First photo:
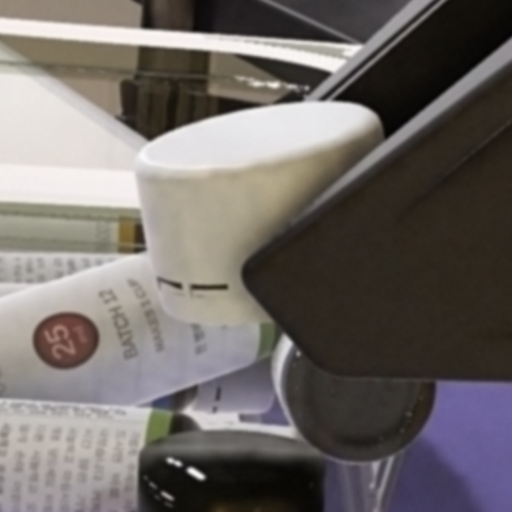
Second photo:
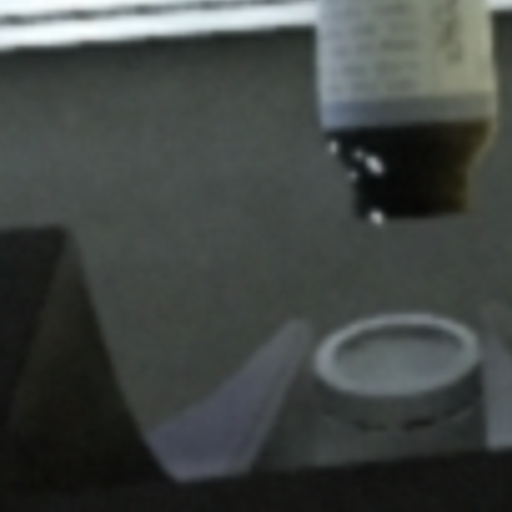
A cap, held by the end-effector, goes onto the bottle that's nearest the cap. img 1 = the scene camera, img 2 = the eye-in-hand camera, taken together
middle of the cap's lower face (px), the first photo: x=283, y=283
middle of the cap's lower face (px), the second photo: x=398, y=351
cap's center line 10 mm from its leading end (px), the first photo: x=262, y=172
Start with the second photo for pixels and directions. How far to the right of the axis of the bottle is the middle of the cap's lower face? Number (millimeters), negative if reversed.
-2.9
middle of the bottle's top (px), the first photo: x=233, y=457
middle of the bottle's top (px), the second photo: x=414, y=212
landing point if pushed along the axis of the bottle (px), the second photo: x=391, y=217
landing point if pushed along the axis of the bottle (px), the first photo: x=274, y=446
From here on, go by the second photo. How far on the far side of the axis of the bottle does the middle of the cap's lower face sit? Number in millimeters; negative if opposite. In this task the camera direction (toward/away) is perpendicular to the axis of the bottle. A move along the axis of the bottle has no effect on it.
-4.1
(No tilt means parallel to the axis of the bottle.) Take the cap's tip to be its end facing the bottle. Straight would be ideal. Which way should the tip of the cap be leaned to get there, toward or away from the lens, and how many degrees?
Away from the lens, 13°
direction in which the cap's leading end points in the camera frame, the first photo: [0.15, 0.96, 0.25]
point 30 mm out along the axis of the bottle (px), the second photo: x=429, y=495
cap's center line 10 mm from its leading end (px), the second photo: x=402, y=443
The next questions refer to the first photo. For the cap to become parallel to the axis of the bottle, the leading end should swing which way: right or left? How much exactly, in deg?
left, 13°
